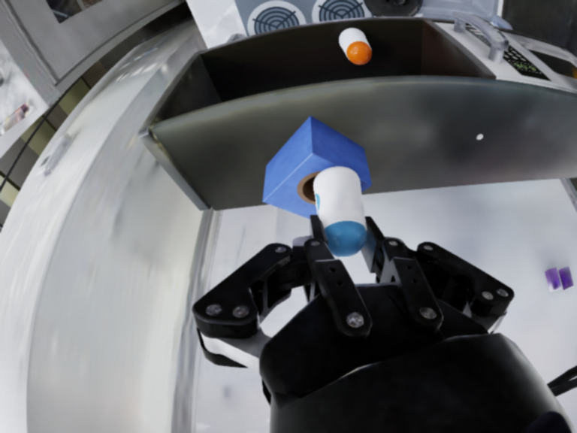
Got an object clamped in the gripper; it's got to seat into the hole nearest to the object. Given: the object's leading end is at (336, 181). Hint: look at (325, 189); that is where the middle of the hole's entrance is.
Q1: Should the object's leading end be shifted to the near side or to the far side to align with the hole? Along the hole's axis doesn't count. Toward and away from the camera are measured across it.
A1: Far side
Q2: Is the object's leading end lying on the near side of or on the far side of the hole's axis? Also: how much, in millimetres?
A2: 13.3 mm to the near side
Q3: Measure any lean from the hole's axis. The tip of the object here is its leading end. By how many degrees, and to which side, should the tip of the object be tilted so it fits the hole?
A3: 1.9° to the right
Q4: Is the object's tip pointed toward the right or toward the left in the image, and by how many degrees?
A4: Toward the left, 1.9°
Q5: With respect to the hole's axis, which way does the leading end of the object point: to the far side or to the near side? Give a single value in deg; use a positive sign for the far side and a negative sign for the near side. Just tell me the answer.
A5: 5.7
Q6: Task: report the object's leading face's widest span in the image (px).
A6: 44
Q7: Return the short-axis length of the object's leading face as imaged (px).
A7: 31
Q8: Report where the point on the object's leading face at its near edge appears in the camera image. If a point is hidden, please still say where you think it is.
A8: (335, 165)
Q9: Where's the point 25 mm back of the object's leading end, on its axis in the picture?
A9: (340, 208)
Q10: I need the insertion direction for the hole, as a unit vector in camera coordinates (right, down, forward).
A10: [0.03, -0.85, 0.52]
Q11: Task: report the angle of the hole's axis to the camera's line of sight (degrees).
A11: 52.8
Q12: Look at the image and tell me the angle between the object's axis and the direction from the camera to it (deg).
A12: 45.6
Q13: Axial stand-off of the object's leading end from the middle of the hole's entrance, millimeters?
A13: 3.6 mm
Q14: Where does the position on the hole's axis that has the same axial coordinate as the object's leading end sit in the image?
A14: (325, 193)
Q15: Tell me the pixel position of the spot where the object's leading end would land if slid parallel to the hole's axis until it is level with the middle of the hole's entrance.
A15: (335, 178)
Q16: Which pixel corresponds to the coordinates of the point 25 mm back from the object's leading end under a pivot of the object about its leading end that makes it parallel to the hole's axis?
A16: (339, 210)
